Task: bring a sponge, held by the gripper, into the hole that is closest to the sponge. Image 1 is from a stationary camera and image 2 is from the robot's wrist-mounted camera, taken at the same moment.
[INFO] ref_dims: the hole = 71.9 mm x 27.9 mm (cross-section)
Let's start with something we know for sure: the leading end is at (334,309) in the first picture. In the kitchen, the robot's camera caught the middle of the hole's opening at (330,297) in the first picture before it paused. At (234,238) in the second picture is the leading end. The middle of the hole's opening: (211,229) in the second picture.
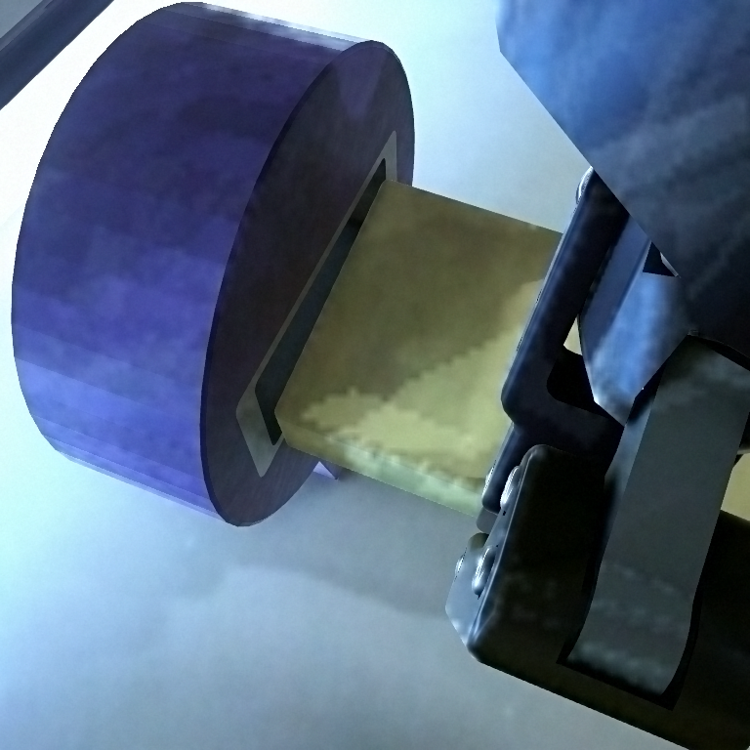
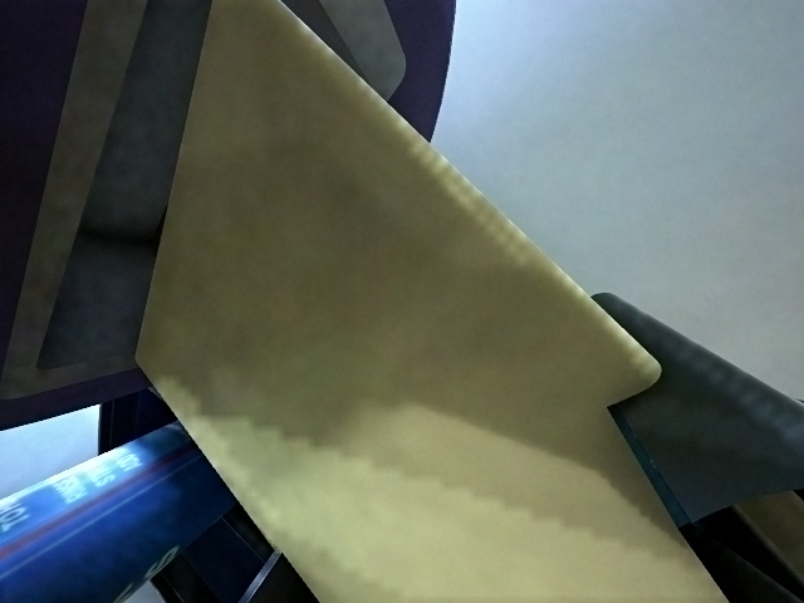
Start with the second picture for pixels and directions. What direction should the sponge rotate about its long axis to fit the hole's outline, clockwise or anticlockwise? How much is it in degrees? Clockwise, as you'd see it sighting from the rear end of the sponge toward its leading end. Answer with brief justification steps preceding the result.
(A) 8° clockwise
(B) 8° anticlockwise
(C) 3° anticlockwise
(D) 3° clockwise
Across its leading end, its midline runs from (154,237) to (284,238)
Matched to the hole, that would run from (156,229) to (281,243)
So it's rolled about 8° anticlockwise
So: A

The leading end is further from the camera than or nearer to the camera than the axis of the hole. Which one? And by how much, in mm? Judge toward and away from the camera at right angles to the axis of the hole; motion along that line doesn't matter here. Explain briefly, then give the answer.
The second picture: leading end at (234,238), hole at (211,229)
The first picture: leading end at (334,309), hole at (330,297)
Let g be the gap along the axis, d the offset away from the second picture's camera, and s the offset to the right in the second picture
s ≈ 2.1 mm
In the second picture it looks 2.7 mm out along the axis: 0.72 g + 0.7 d - 0.02 s = 2.7
In the first picture it looks 2.5 mm across the axis (down is positive): 0.97 d - 0.23 s = 2.5
Solving: g = 0.8 mm, d = 3.1 mm
So: 3.1 mm further

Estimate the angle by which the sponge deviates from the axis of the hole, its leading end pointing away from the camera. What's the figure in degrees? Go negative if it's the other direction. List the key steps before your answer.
If it were straight, the sponge would be seen about 49° from end-on
It's seen about 51° from end-on
Its rear end leans 51 - 49 = 2° further from the camera, so its leading end points nearer to the camera
So: -2

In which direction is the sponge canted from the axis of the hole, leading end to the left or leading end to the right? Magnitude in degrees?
3° left
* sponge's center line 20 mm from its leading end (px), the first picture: (411,335)
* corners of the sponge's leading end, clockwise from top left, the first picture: (384,174), (385,227), (284,446), (270,413)
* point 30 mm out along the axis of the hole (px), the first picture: (449,334)
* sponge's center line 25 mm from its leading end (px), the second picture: (316,334)
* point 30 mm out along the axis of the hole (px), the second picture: (310,362)
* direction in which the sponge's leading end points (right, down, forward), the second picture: [-0.68, -0.73, 0.10]
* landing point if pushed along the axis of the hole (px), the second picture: (231,235)
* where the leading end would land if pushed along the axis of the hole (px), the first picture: (331,308)

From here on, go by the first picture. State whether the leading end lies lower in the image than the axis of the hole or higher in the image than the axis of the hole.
lower

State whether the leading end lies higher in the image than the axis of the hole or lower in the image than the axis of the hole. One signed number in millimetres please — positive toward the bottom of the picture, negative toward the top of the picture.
2.4
